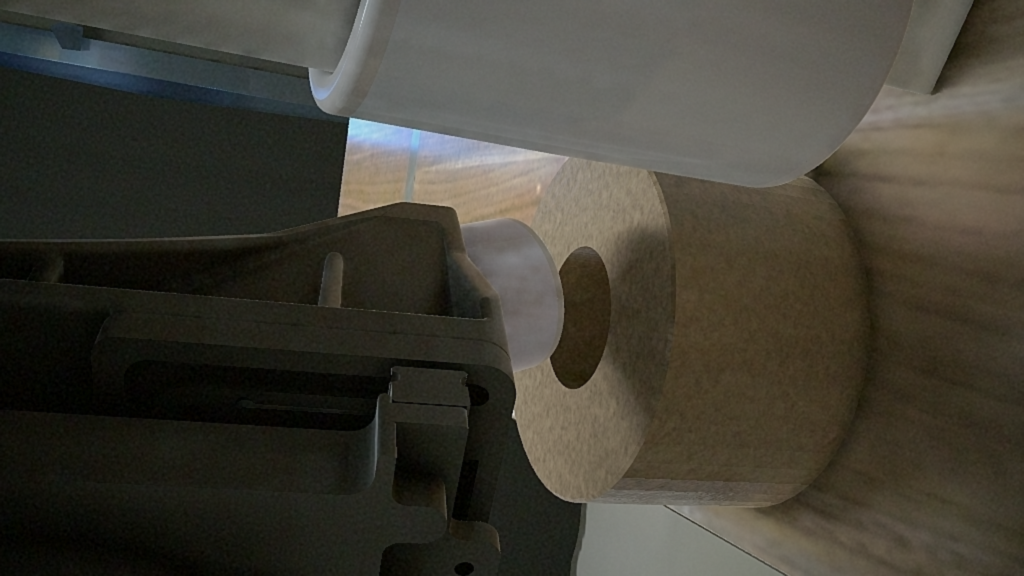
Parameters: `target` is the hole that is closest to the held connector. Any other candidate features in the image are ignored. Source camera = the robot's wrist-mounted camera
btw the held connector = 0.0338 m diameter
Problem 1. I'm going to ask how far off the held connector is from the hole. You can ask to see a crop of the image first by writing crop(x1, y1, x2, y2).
crop(390, 60, 730, 400)
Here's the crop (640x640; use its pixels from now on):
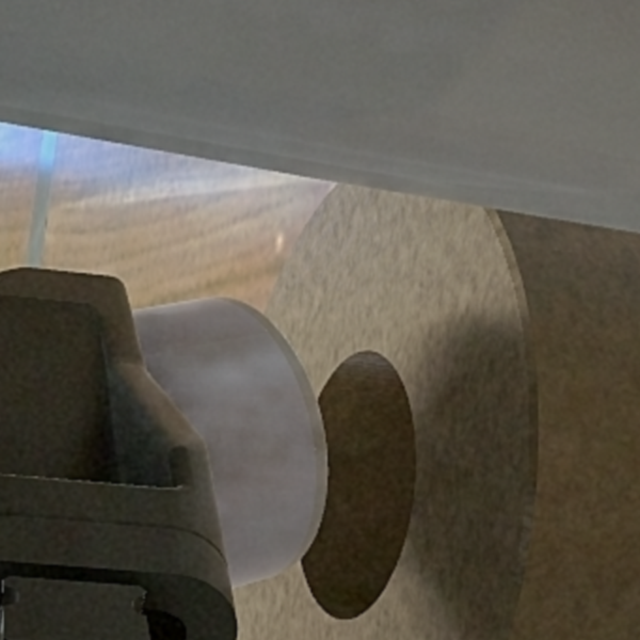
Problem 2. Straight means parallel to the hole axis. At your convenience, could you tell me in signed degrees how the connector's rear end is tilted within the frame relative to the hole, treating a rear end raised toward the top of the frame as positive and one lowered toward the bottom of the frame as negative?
-16°
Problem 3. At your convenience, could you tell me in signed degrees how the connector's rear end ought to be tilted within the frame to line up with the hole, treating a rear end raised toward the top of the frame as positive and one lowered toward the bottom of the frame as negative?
+16°
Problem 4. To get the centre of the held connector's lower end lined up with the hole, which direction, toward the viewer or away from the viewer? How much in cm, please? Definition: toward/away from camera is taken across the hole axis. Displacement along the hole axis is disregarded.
away, 1.53 cm
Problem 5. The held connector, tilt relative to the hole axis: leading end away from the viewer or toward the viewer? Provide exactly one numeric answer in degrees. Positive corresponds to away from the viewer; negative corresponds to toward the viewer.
14
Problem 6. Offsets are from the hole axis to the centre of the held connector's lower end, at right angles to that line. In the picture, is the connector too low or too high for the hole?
It's too high in the picture.
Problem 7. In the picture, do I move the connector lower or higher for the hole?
Move it lower in the picture.
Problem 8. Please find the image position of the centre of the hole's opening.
(351, 484)
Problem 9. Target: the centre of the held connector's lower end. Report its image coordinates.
(241, 436)
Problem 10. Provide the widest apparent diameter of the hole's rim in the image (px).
270 px
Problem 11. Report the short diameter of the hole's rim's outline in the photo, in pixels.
117 px
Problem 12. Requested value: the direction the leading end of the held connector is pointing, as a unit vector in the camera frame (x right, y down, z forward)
[0.81, -0.18, 0.56]
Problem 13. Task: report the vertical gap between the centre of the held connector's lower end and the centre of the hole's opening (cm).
2.23 cm
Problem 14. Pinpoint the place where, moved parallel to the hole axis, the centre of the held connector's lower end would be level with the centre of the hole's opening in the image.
(409, 456)
